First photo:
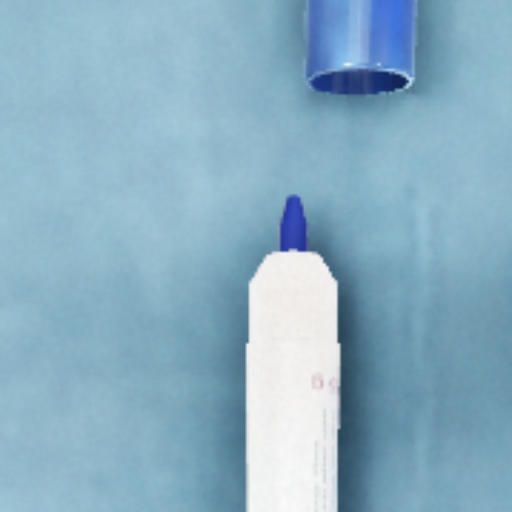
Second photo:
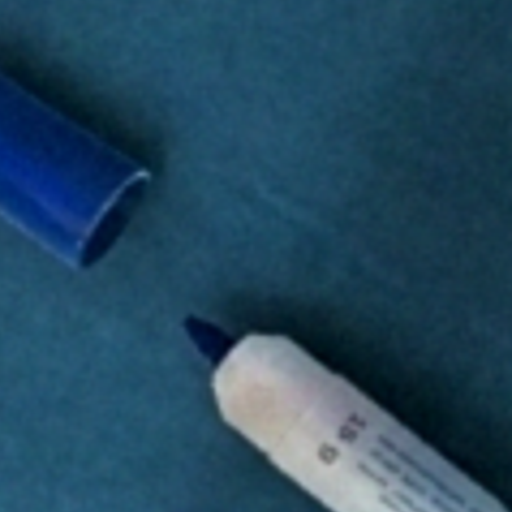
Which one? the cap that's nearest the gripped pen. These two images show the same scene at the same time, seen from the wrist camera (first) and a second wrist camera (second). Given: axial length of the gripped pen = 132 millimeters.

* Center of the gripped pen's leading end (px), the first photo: (293, 197)
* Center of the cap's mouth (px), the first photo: (358, 82)
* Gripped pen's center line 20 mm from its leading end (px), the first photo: (293, 343)
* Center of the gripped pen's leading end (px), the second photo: (186, 321)
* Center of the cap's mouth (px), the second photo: (114, 221)
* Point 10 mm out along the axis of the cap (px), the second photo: (177, 264)
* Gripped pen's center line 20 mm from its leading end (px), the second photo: (303, 416)
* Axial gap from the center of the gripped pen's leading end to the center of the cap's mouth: 14 mm
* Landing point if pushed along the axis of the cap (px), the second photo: (102, 264)
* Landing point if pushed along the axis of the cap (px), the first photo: (293, 86)
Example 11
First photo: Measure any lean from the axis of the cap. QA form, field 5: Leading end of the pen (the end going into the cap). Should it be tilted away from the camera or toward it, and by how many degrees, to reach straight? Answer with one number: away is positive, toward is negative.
-7°
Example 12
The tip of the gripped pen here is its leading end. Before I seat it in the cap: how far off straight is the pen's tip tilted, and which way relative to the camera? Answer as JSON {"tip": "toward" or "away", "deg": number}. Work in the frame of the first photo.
{"tip": "away", "deg": 7}
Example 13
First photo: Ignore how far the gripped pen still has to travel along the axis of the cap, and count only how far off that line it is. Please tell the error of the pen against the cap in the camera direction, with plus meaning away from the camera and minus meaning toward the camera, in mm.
+2 mm
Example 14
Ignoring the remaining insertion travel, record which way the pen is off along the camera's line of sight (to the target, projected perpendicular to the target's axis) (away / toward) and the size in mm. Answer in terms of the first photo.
Away, 2 mm
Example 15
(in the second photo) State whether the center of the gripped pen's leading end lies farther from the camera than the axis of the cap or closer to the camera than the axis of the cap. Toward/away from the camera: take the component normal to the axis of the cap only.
Farther
